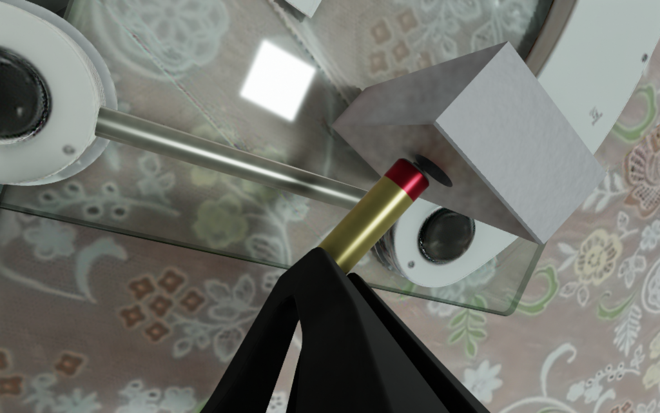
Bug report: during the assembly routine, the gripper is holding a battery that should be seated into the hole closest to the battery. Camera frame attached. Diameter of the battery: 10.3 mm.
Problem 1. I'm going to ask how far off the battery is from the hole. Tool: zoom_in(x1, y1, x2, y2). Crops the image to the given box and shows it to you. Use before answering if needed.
zoom_in(280, 90, 490, 300)
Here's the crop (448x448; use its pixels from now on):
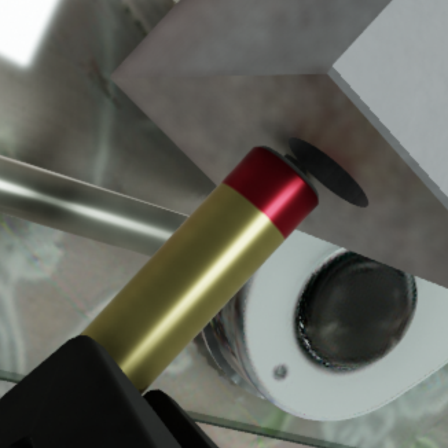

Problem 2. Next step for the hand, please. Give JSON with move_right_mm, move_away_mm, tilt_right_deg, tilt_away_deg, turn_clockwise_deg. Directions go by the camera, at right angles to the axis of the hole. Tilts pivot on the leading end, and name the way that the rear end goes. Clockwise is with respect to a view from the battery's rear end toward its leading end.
{"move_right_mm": 3.3, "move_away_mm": -4.5, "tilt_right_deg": 0, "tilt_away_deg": -1, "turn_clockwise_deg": 0}
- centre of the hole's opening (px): (327, 172)
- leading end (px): (296, 164)
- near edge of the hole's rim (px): (337, 163)

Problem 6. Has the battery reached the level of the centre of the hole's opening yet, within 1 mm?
yes
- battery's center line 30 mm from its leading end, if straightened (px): (126, 349)
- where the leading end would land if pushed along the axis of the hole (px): (299, 160)
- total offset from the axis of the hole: 5.6 mm
